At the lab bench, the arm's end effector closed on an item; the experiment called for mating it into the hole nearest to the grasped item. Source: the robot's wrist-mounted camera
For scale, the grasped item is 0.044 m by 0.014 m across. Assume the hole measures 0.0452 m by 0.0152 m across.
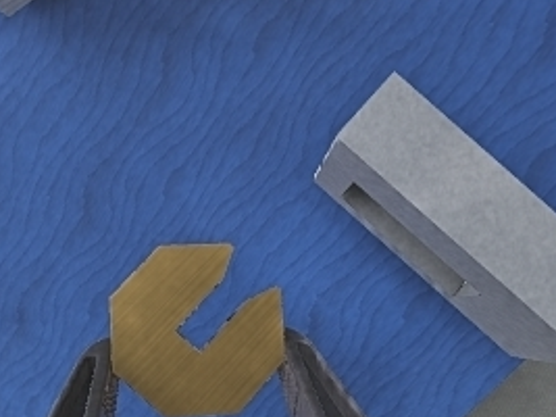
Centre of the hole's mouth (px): (406, 242)
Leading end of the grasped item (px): (251, 270)
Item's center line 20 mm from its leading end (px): (203, 323)
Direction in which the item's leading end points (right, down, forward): [0.66, -0.74, 0.14]
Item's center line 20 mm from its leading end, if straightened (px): (203, 323)
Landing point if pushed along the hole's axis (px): (335, 177)

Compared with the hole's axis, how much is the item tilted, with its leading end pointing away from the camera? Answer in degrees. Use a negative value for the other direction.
+6.1

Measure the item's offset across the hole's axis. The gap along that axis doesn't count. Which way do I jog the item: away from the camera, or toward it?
away

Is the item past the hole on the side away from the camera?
No

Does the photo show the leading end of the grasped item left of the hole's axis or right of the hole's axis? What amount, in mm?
27.0 mm left

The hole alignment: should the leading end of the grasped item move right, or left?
Right

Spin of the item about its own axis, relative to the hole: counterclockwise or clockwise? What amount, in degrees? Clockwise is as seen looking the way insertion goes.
3.0 degrees clockwise
